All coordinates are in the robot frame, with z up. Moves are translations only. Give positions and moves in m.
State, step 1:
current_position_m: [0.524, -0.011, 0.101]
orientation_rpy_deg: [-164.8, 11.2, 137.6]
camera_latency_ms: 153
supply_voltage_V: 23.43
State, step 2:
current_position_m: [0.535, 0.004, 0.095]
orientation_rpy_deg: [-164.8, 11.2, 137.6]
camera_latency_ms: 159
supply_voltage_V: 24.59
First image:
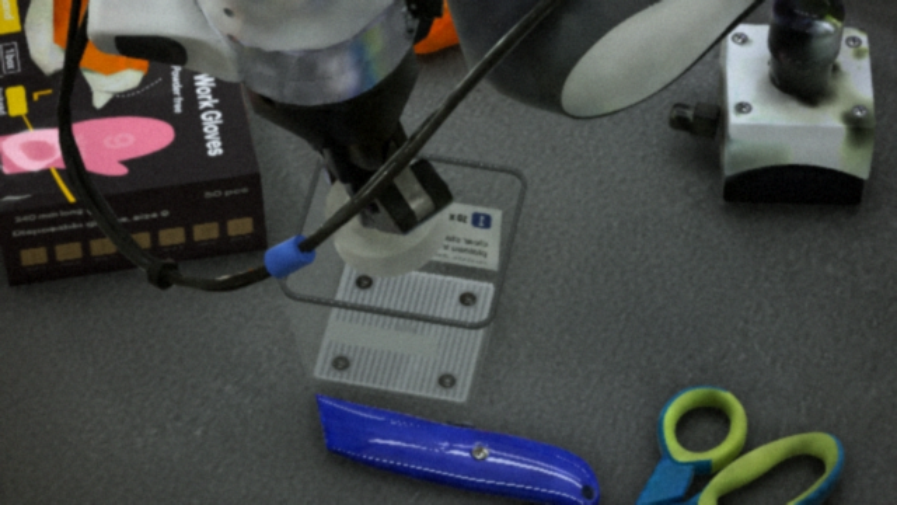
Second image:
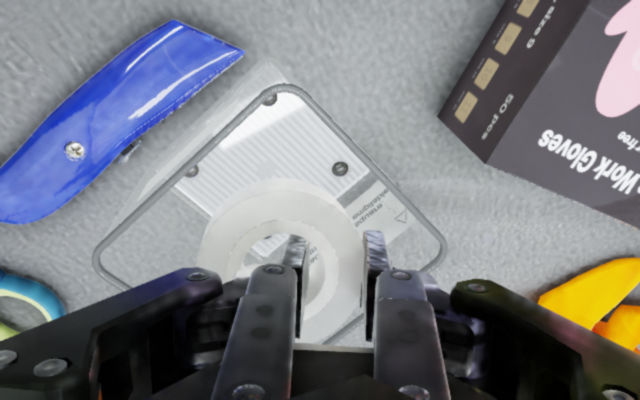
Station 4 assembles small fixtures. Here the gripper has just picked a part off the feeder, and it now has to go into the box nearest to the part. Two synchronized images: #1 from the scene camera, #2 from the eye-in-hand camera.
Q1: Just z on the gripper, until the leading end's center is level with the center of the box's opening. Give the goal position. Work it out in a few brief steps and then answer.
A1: Now at [0.535, 0.004, 0.095]
Move by [0.000, 0.000, -0.008]
x: 0.535 + 0.000 = 0.535
y: 0.004 + 0.000 = 0.004
z: 0.095 - 0.008 = 0.087
So: [0.535, 0.004, 0.087]
